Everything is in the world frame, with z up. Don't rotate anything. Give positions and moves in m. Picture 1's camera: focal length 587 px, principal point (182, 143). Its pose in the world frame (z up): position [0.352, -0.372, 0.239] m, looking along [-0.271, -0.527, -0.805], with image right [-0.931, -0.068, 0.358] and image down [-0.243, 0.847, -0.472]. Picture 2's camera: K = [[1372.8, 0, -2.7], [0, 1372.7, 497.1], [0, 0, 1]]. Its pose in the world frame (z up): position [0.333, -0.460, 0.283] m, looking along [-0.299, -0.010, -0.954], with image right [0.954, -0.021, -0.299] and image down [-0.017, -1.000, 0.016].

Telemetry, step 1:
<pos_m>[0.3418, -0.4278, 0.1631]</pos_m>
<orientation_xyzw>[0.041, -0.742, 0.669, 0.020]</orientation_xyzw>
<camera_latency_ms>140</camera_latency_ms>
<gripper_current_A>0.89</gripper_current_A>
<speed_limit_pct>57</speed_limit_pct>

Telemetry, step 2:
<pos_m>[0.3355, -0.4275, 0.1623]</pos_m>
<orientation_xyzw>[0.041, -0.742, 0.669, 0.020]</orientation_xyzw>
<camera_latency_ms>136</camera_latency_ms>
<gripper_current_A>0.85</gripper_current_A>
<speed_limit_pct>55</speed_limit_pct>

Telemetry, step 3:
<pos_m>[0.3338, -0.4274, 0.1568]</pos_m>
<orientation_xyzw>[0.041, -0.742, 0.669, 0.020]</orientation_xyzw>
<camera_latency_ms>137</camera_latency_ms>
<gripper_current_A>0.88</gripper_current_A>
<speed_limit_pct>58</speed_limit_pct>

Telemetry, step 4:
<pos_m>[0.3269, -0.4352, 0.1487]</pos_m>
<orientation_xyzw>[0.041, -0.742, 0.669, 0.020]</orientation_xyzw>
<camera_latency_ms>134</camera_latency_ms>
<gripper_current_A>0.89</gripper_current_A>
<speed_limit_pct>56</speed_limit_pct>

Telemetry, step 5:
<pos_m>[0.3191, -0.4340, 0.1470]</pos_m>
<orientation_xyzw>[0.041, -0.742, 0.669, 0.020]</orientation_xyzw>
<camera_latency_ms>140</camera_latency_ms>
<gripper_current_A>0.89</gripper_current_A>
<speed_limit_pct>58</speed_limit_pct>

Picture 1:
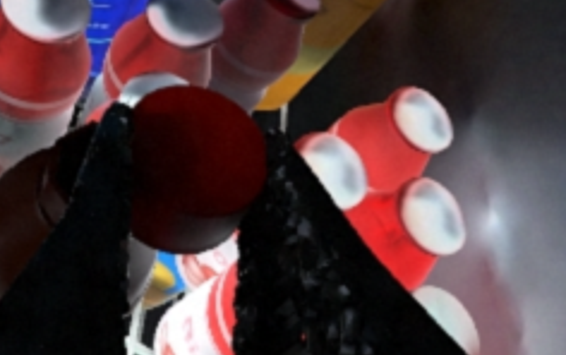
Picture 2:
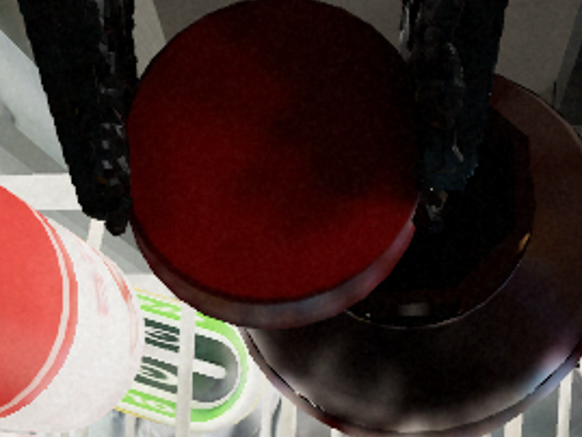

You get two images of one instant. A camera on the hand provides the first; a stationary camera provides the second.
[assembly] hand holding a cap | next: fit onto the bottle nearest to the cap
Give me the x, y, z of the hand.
[0.3191, -0.4340, 0.1470]
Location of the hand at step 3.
[0.3338, -0.4274, 0.1568]
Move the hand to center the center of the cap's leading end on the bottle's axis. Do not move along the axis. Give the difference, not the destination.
[0.0140, -0.0018, 0.0000]
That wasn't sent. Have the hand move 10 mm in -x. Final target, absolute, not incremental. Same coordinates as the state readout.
[0.3091, -0.4340, 0.1470]
